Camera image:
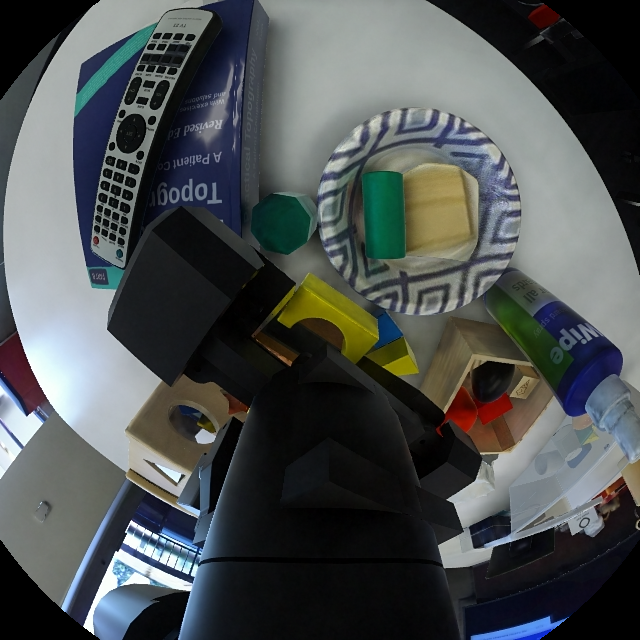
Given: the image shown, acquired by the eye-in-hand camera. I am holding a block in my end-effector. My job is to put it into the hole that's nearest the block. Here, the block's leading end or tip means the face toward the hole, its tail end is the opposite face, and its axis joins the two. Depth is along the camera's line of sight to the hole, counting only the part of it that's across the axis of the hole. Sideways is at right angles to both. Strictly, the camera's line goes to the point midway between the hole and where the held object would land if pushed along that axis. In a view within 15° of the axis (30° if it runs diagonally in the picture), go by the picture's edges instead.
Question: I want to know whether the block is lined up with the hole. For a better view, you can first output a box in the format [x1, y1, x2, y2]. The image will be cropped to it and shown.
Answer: [220, 260, 350, 390]
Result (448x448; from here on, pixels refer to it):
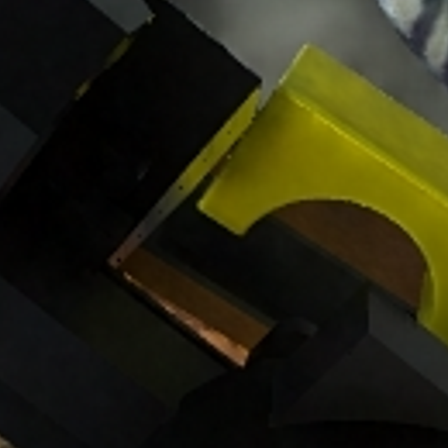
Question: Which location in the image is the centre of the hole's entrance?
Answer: (301, 286)
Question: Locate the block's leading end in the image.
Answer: (338, 258)
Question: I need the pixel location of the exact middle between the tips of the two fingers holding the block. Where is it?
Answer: (359, 243)
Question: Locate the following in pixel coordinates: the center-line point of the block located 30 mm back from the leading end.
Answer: (425, 151)
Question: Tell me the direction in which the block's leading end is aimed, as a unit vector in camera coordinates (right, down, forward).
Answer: [-0.55, 0.70, 0.45]
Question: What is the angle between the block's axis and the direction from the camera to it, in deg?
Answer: 60°
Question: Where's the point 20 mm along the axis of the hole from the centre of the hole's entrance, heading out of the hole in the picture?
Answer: (356, 221)
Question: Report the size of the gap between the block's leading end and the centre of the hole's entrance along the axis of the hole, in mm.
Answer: 10.0 mm
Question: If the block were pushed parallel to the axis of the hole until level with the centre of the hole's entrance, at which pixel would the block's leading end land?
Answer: (311, 289)
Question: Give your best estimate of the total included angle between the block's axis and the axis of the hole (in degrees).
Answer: 1°
